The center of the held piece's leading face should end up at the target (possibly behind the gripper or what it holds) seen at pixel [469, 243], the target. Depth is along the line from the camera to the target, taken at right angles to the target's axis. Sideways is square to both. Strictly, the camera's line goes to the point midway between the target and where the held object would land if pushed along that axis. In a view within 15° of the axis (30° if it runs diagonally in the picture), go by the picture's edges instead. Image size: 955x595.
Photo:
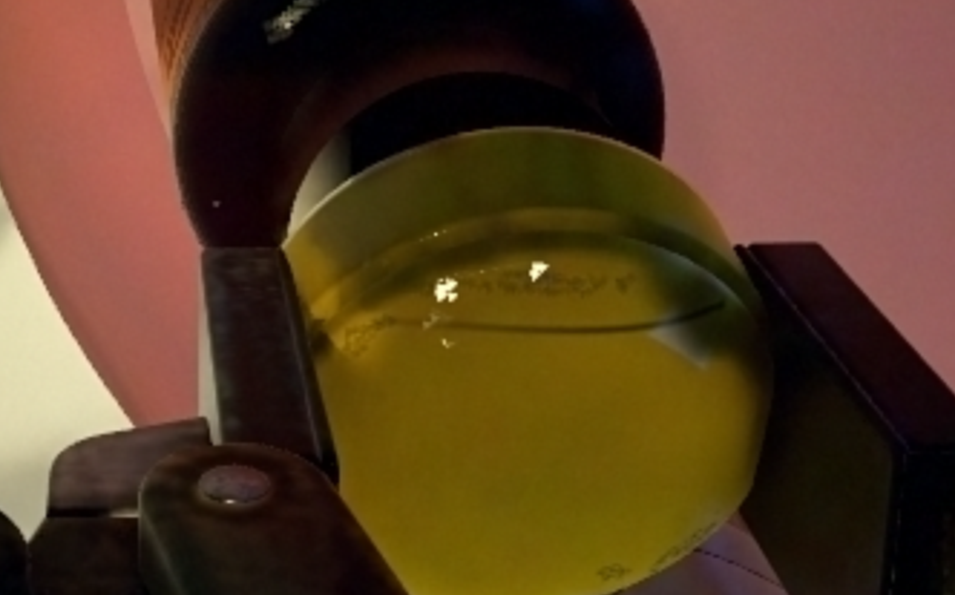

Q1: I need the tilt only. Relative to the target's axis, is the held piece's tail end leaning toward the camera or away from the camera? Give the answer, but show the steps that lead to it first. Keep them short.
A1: Leading end at (493, 321)
10 mm back along its center line: (517, 406)
If it were straight, that would be at (519, 378)
The difference has a component of 27.8 px away from the camera
At about 11.26 px/mm, that's 27.8 / 11.26 = 2.5 mm
Its tail end leans asin(2.5 / 10) = 14° that way, so its leading end points toward the camera
=> away

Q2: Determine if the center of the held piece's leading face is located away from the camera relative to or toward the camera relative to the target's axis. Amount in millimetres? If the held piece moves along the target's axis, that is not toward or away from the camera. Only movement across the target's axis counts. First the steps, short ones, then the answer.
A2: Leading end at (493, 321), target at (469, 243)
Gap along the axis ≈ 9.2 mm
Pushed straight on, it lands at (472, 274)
Its miss has a component of 29.8 px away from the camera
Scale that way ≈ 10.41 px/mm
Offset = 29.8 / 10.41 = 2.9 mm
=> 2.9 mm away

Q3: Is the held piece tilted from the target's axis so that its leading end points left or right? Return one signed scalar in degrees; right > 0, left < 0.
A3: +6

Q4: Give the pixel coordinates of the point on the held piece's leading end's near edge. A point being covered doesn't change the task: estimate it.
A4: (407, 149)

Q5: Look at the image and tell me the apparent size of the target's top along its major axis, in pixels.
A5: 371

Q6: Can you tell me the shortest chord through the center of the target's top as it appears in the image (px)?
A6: 331

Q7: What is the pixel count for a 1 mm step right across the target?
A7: 11.6

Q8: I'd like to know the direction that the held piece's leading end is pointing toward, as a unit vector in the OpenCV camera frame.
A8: [-0.04, -0.55, 0.83]

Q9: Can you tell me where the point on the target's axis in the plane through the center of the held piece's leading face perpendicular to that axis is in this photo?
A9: (490, 289)
